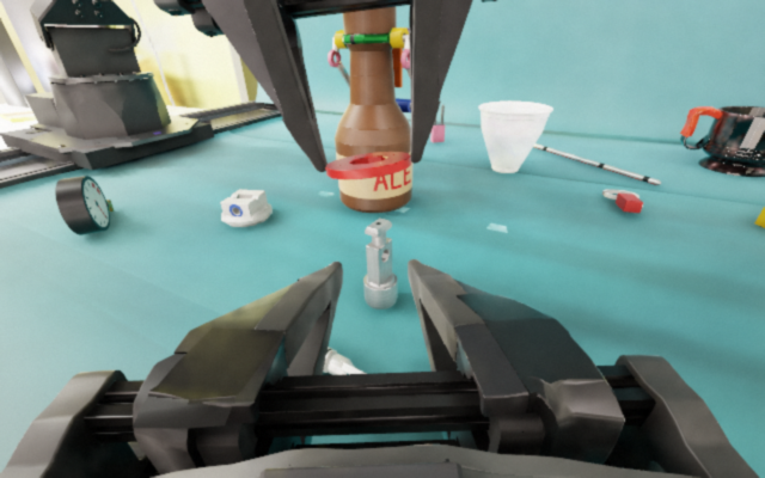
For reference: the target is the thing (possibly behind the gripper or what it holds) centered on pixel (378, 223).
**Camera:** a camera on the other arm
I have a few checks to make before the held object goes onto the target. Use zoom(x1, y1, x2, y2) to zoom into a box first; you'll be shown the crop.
zoom(300, 140, 420, 260)
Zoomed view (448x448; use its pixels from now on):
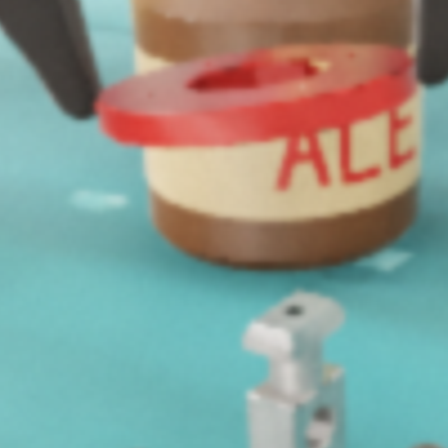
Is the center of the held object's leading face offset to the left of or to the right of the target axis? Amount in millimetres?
4 mm left
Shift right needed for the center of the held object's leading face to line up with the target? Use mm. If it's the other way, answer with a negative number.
4
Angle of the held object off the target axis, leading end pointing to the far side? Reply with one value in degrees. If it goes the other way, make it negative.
-7
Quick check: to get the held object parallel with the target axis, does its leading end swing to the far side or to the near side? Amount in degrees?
7 degrees to the far side
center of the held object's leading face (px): (259, 109)
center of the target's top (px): (294, 310)
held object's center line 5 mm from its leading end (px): (254, 73)
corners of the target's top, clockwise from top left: (247, 321), (298, 288), (339, 300), (289, 335)
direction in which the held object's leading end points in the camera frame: [0.12, 0.91, 0.39]
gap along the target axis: 33 mm
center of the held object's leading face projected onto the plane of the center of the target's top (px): (269, 318)
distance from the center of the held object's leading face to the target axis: 4 mm
